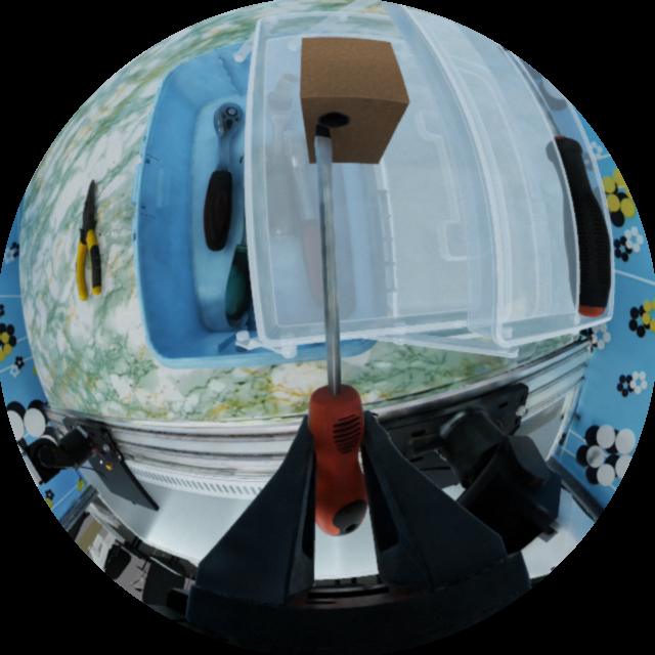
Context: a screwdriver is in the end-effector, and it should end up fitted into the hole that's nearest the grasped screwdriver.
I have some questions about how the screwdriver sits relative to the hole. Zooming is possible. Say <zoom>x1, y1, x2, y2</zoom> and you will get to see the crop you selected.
<zoom>250, 80, 360, 190</zoom>
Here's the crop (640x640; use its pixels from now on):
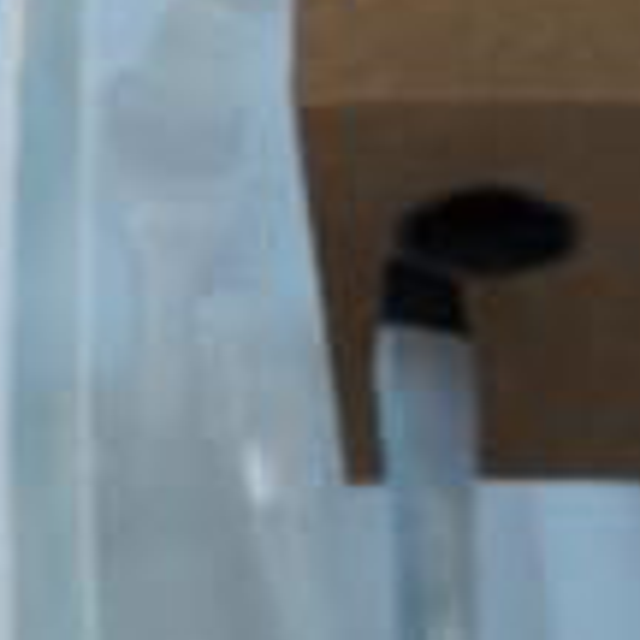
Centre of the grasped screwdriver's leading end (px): (420, 268)
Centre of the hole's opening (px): (489, 236)
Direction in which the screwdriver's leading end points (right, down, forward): [-0.04, -0.97, -0.23]
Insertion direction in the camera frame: [-0.04, -0.98, -0.22]
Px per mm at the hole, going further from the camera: 8.6
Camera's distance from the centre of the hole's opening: 9.7 cm
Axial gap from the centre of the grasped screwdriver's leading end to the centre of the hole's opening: 2.7 mm
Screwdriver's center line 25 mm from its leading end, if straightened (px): (433, 588)
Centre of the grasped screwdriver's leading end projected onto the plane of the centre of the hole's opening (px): (419, 240)

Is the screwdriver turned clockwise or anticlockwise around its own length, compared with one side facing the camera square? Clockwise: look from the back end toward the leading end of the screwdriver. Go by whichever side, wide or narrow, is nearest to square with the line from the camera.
Clockwise

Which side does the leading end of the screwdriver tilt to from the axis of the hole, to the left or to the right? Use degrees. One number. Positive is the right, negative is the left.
0

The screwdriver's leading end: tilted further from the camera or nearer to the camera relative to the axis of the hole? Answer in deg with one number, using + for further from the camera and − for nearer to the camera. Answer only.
-1
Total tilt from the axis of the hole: 1°
